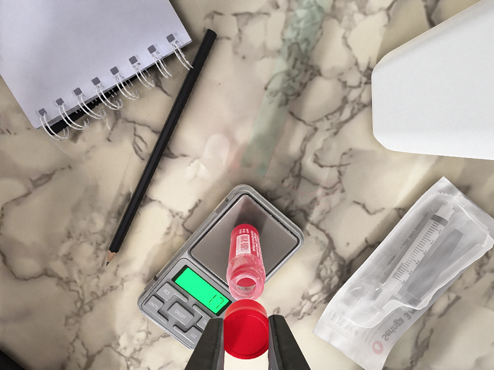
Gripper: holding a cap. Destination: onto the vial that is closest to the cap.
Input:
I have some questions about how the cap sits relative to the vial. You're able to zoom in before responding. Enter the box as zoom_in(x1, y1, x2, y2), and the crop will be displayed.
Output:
zoom_in(200, 240, 320, 360)
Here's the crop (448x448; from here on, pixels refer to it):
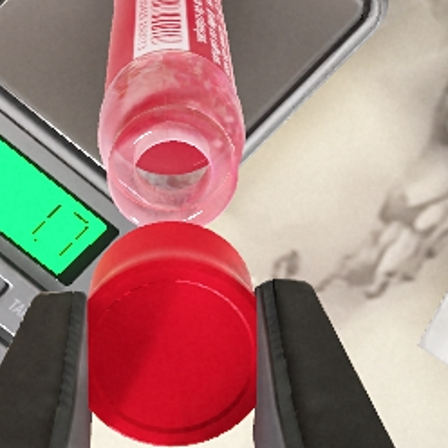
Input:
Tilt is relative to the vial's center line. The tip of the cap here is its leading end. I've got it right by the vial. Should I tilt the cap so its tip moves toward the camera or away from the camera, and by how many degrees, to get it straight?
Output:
Tip toward the camera, 3°
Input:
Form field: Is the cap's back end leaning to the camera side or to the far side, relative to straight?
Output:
The back end leans 3° to the camera side.
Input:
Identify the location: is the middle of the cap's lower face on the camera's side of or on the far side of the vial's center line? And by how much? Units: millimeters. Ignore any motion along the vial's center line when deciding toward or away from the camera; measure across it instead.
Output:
0 mm
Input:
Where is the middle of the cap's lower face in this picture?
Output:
(171, 295)
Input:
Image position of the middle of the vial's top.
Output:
(173, 178)
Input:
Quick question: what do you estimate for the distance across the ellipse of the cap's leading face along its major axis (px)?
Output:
163 px
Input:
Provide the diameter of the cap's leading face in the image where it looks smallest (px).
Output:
150 px
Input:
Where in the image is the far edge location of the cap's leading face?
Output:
(173, 370)
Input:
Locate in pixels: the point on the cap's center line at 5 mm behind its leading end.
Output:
(171, 328)
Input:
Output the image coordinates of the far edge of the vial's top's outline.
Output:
(174, 238)
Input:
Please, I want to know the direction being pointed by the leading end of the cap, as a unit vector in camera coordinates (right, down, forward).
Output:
[-0.01, -0.12, 0.99]
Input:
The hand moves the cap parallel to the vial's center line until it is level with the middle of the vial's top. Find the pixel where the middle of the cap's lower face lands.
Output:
(168, 177)
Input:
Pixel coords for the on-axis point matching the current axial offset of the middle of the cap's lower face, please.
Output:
(176, 297)
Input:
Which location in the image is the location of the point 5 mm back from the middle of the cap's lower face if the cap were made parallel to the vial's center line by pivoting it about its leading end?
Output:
(172, 331)
